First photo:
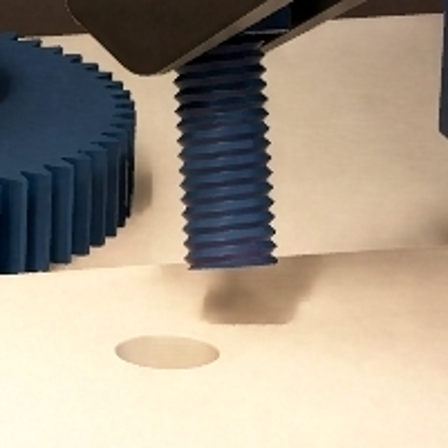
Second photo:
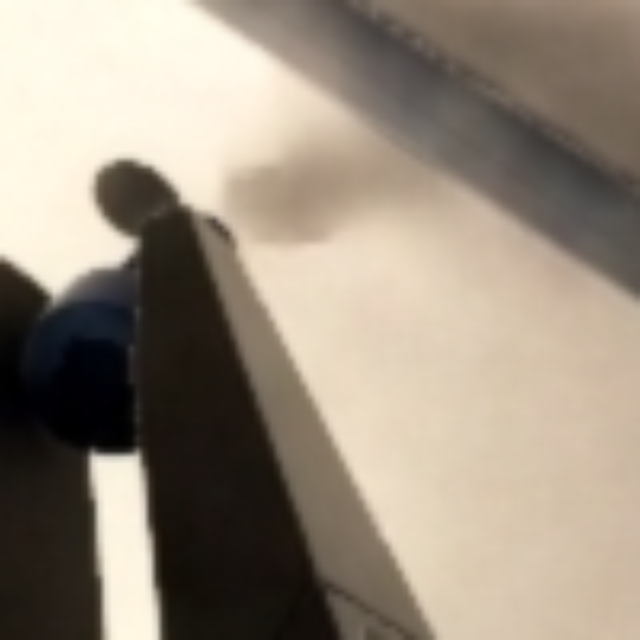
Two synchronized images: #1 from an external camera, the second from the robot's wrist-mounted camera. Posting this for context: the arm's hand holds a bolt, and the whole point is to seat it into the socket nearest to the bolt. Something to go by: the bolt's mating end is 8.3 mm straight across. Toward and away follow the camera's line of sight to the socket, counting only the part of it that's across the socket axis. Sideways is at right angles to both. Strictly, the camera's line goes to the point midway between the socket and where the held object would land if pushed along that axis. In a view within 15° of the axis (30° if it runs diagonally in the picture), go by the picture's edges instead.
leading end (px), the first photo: [231, 266]
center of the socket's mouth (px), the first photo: [167, 350]
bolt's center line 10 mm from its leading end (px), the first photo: [224, 152]
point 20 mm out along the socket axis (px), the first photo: [175, 131]
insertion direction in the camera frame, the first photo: [-0.02, 0.93, 0.36]
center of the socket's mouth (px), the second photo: [136, 202]
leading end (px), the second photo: [193, 251]
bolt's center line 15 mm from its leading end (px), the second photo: [147, 315]
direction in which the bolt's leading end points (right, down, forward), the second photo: [0.28, -0.21, 0.94]
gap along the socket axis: 5.8 mm
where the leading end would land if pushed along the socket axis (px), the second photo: [217, 215]
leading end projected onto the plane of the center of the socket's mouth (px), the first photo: [228, 328]
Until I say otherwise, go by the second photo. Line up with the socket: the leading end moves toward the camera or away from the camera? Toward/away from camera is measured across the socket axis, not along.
away
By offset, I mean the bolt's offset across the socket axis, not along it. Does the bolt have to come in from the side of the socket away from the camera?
No
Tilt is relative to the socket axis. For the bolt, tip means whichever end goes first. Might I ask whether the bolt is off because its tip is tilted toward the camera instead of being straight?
No
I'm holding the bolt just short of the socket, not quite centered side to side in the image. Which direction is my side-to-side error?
Rightward.
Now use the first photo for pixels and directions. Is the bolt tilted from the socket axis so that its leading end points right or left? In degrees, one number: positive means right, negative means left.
6
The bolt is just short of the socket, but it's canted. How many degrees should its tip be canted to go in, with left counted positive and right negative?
+6°
